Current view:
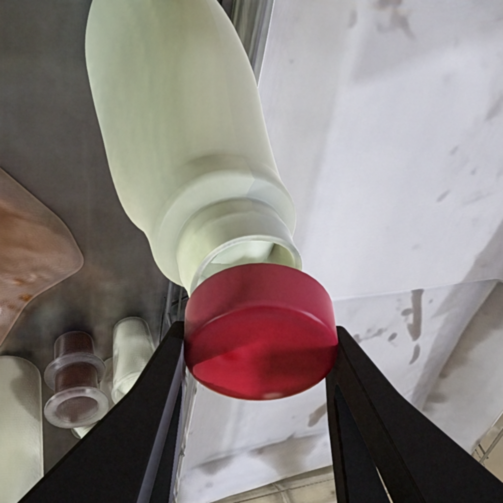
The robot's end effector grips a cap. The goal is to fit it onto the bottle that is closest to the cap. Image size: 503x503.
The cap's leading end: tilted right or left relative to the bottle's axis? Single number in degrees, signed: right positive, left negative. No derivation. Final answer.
+16
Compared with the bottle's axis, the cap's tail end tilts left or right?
Left
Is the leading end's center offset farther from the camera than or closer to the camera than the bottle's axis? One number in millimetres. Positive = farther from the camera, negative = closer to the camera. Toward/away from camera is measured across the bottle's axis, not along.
-0.5
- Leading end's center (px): (259, 316)
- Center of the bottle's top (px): (247, 282)
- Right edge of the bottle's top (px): (301, 258)
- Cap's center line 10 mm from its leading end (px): (260, 346)
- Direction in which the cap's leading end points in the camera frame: [-0.02, -0.66, 0.75]
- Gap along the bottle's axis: 13.5 mm
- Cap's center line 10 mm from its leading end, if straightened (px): (271, 344)
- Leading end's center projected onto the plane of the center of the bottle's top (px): (244, 282)
